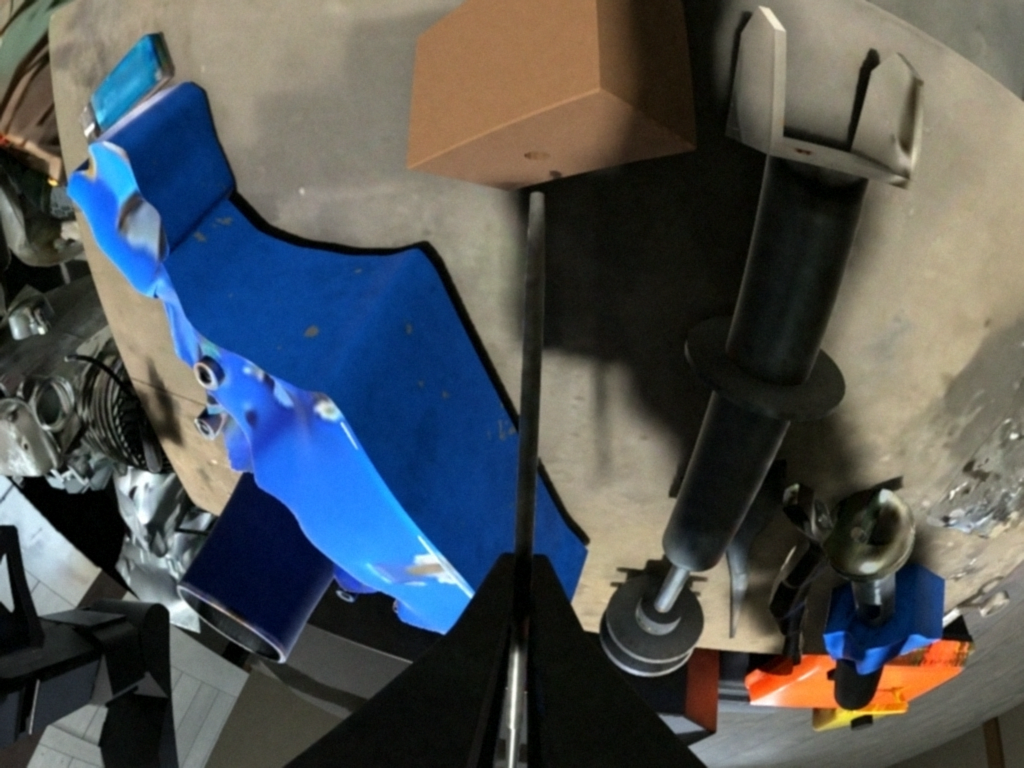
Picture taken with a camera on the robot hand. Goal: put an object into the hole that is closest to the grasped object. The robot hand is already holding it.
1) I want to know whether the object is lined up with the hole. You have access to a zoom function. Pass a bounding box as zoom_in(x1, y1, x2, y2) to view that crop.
zoom_in(430, 90, 640, 300)
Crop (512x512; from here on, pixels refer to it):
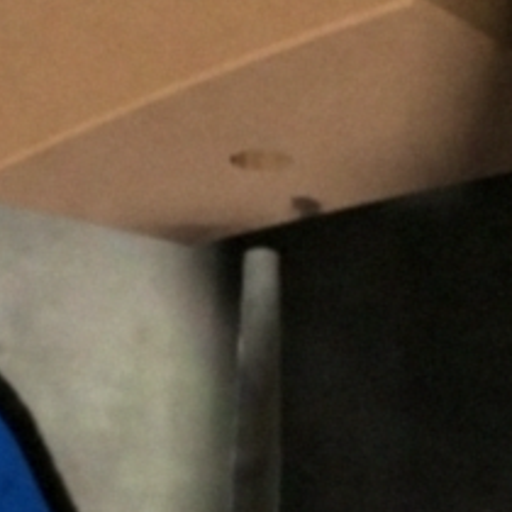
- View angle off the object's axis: 69°
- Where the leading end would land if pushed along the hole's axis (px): (263, 151)
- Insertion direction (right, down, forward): [0.02, -0.99, -0.13]
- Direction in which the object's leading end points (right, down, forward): [0.04, -1.00, -0.03]
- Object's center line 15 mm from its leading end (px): (257, 413)
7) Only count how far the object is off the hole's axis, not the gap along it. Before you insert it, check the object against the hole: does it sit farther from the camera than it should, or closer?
Closer
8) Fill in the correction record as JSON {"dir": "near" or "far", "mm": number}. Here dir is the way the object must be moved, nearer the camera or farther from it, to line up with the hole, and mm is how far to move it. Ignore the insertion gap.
{"dir": "far", "mm": 2.5}
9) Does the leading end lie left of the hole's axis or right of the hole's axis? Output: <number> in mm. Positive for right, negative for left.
0.2
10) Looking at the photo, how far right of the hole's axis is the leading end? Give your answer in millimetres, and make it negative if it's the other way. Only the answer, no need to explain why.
0.2
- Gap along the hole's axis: 10.2 mm
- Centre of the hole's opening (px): (261, 160)
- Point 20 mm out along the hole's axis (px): (258, 364)
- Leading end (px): (262, 255)
